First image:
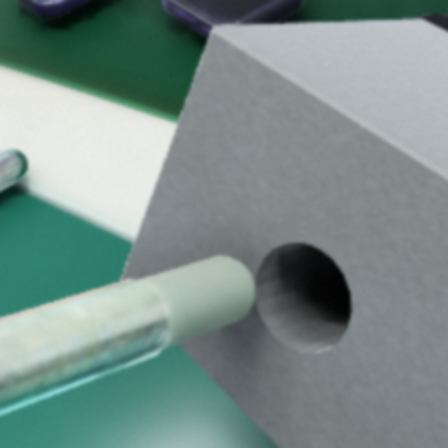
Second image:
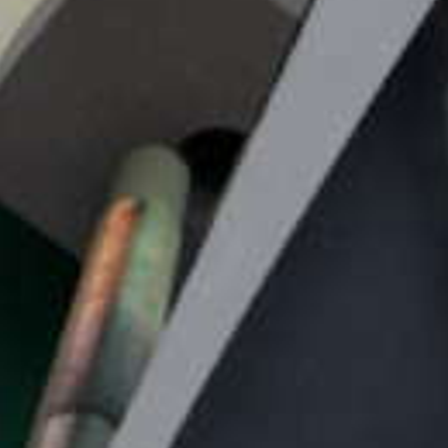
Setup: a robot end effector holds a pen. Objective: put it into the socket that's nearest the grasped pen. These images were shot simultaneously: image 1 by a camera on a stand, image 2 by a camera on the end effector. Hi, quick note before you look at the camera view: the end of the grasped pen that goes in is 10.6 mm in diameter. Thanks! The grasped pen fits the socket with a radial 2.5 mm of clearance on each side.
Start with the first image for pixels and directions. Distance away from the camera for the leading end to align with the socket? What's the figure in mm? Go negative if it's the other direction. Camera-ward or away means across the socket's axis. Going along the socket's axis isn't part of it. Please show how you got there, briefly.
The first image: leading end at x=232, y=286, socket at x=300, y=298
The second image: leading end at x=155, y=174, socket at x=220, y=180
Let g be the gap along the axis, d the offset away from the first image's camera, and s the offset downward in the first image
s ≈ -4.4 mm
In the first image it looks 8.1 mm out along the axis: 0.63 g + 0.77 d + 0.02 s = 8.1
In the second image it looks -8.8 mm across the axis (right is positive): -0.91 d + 0.41 s = -8.8
Solving: g = 3.6 mm, d = 7.7 mm
So: -7.7

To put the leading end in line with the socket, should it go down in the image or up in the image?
Down

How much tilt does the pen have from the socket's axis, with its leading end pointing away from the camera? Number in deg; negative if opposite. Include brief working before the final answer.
If it were straight, the pen would be seen about 43° from end-on
It's seen about 44° from end-on
Its back end leans 44 - 43 = 1° away from the camera, so its leading end points toward the camera
So: -1

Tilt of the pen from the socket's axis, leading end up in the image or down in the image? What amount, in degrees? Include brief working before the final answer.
Leading end at x=232, y=286
30 mm back along its center line: x=67, y=342
If it were straight, that would be at x=66, y=336
The difference has a component of 6.2 px down in the image
At about 8.11 px/mm, that's 6.2 / 8.11 = 0.8 mm
Its back end leans asin(0.8 / 30) = 2° that way, so its leading end points up in the image
So: Up, 2 deg
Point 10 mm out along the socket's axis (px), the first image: x=251, y=314
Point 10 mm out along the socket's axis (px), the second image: x=214, y=212
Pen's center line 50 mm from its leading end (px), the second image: x=101, y=375
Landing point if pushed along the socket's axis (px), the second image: x=158, y=163
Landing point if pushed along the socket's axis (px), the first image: x=249, y=281

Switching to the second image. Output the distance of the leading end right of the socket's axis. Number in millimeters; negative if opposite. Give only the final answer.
-8.8

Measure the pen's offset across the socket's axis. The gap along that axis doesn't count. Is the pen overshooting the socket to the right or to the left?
left
